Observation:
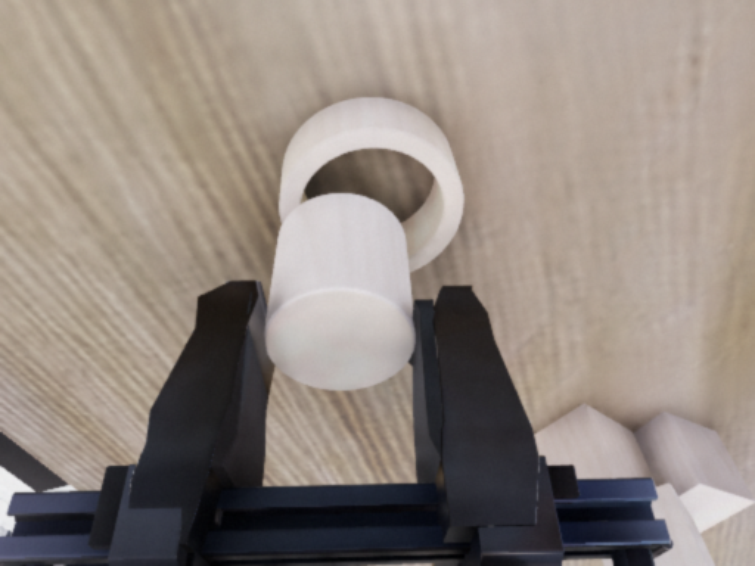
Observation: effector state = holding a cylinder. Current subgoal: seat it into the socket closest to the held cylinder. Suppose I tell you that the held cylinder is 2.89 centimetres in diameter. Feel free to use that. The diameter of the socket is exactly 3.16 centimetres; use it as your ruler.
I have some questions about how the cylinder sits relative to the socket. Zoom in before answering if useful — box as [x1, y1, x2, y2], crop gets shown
[160, 90, 470, 400]
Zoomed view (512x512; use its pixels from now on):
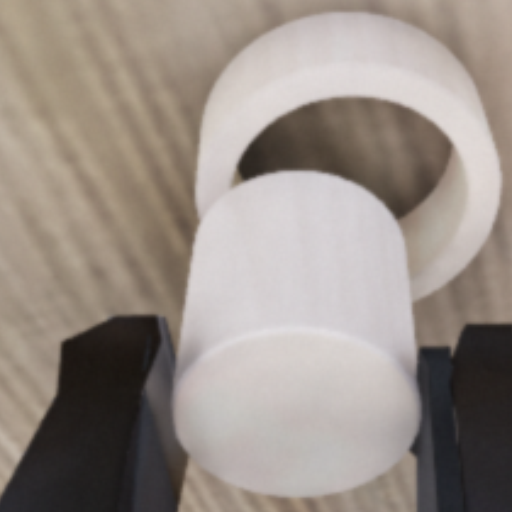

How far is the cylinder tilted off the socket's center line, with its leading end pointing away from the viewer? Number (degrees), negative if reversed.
0

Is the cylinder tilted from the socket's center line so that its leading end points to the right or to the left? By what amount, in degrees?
2° right

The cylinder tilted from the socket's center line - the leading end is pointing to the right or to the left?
Right

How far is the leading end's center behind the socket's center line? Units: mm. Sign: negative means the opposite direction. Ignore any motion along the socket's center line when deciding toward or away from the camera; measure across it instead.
7.0

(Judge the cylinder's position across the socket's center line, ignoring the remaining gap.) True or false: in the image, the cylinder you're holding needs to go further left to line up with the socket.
False
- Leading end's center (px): (300, 258)
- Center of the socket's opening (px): (349, 204)
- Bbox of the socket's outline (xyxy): [230, 98, 469, 294]
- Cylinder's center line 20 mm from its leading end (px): (298, 360)
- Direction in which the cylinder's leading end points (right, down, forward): [-0.03, -0.67, 0.74]
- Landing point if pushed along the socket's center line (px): (299, 248)
